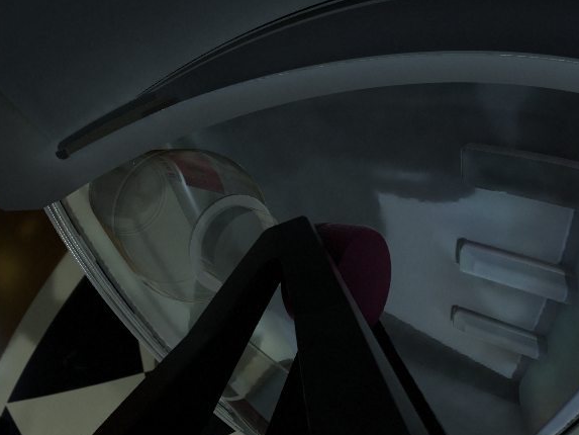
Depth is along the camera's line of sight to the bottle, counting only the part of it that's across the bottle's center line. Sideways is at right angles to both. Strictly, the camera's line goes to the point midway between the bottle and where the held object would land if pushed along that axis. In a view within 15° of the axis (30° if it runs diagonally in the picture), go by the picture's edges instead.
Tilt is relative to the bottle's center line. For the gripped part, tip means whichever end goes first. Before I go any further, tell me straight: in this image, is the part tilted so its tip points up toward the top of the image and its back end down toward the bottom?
No
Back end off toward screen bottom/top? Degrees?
Toward screen top, 9.3°
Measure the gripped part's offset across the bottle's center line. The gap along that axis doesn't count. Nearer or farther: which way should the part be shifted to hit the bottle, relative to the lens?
Nearer
